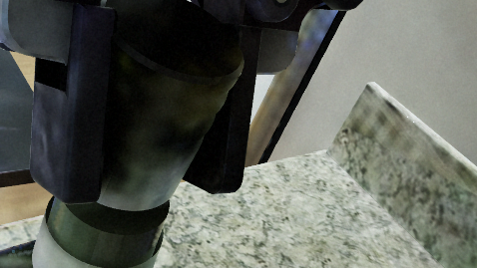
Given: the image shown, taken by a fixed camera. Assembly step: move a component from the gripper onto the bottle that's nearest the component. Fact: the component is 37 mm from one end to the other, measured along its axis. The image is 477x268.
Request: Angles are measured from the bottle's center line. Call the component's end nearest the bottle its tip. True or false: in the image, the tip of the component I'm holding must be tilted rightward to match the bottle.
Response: True

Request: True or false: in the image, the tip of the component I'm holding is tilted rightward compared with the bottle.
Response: False

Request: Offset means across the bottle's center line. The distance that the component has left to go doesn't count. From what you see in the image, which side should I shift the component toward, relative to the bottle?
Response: The right

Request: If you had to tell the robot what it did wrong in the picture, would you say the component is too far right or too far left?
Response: I'd say it's too far left.

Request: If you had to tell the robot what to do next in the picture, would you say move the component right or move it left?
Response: I'd say move it right.

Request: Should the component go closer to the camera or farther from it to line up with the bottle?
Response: Closer

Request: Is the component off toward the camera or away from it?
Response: away

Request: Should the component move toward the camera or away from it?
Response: toward

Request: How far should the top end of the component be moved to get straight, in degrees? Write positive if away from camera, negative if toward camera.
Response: +2°

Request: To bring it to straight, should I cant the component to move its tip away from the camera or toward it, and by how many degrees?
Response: Tip toward the camera, 2°
